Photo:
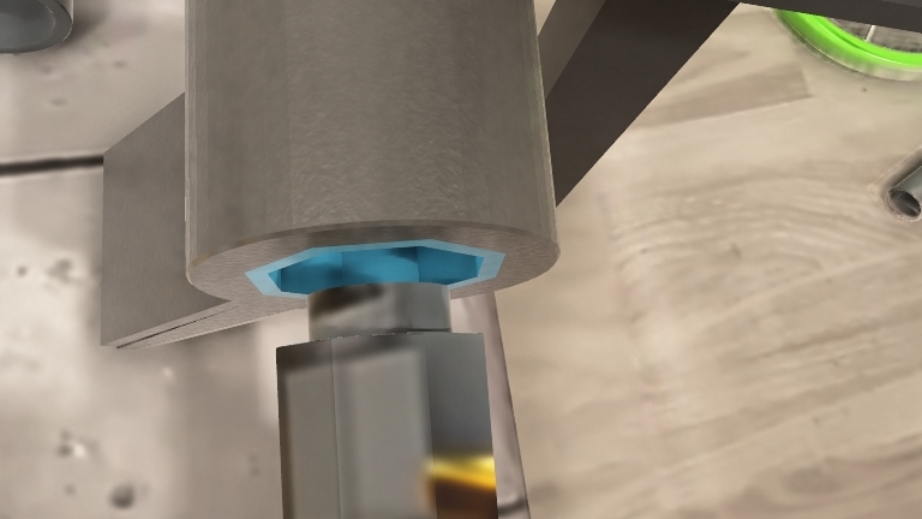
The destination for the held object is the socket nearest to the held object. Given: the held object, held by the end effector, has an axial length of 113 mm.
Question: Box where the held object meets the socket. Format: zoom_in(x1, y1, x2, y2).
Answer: zoom_in(140, 79, 580, 519)
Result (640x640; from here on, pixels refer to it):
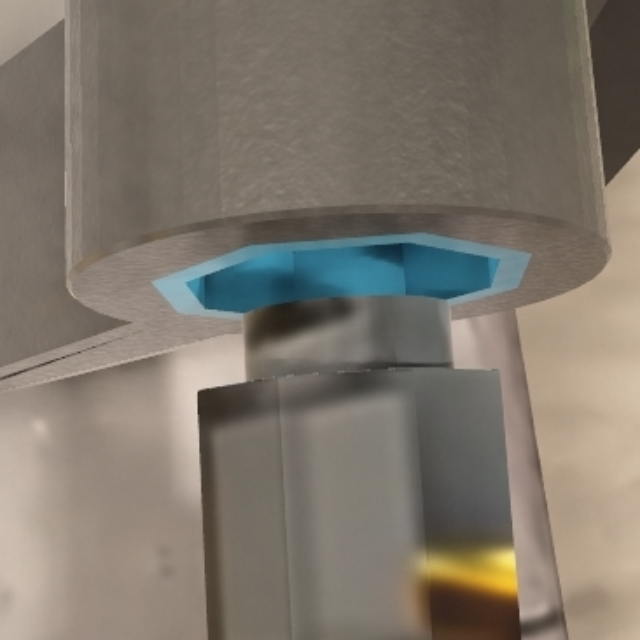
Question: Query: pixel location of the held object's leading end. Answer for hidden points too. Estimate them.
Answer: (346,309)
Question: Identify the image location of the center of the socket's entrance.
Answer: (345,285)
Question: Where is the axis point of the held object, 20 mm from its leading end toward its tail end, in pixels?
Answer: (358,504)
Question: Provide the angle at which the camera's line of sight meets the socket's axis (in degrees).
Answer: 78
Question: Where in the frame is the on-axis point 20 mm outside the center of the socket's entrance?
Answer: (356,478)
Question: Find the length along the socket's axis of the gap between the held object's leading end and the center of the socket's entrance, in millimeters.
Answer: 2.6
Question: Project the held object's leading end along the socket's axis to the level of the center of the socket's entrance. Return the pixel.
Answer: (344,285)
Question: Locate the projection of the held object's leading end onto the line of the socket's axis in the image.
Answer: (347,309)
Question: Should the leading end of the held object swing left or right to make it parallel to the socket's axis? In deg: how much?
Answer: 0°
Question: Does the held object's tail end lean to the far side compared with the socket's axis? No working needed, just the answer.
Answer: yes
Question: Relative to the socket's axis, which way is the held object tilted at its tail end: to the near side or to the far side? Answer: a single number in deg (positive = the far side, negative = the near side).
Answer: 5
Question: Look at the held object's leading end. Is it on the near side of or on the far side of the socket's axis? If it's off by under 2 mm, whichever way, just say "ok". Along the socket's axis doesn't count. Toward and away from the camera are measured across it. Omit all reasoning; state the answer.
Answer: ok
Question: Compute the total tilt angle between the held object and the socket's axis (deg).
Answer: 5
